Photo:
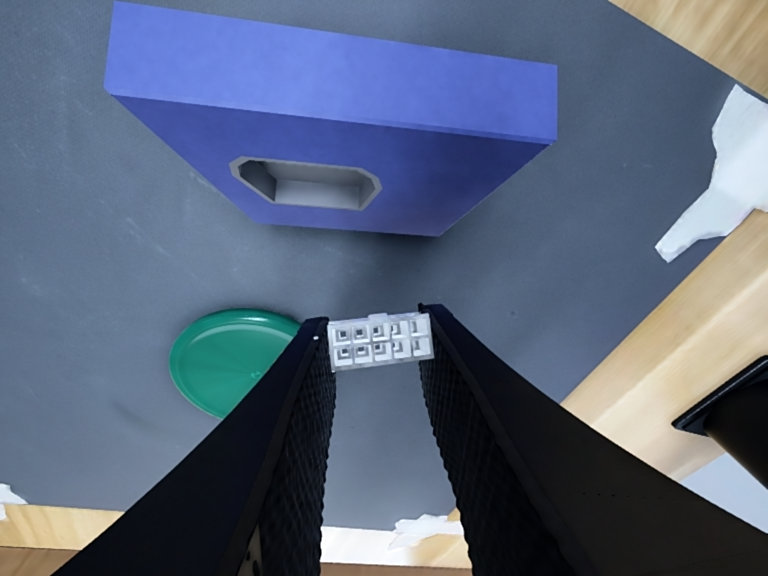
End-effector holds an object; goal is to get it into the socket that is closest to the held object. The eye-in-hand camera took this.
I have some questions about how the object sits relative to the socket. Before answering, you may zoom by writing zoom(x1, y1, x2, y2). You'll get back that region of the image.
zoom(160, 20, 590, 450)
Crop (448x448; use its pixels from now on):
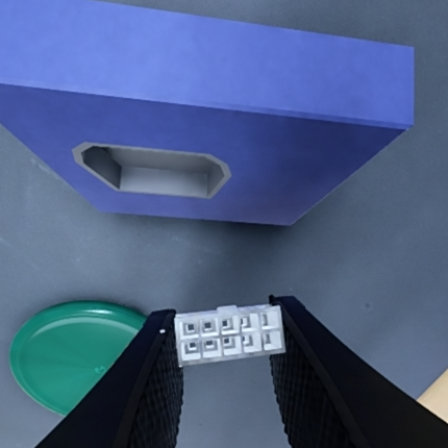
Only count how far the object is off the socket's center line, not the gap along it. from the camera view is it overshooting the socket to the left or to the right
to the right
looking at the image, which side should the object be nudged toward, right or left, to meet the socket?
left
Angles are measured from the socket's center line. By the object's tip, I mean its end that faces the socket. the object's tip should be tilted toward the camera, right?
yes
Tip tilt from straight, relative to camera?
4° away from the camera.
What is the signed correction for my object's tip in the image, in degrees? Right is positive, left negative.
8°
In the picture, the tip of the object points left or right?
left
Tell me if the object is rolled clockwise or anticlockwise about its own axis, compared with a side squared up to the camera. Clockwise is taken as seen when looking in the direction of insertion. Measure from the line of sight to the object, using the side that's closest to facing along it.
clockwise
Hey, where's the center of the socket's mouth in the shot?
[157, 175]
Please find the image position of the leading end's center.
[223, 307]
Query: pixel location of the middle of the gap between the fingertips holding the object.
[224, 331]
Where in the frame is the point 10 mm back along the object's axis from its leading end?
[227, 349]
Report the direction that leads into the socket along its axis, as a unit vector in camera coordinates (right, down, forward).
[0.05, -1.00, 0.07]
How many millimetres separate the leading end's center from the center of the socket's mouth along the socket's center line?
32 mm
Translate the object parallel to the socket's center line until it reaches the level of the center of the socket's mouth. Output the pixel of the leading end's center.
[229, 180]
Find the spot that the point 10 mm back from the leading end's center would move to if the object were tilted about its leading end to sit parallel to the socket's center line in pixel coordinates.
[221, 348]
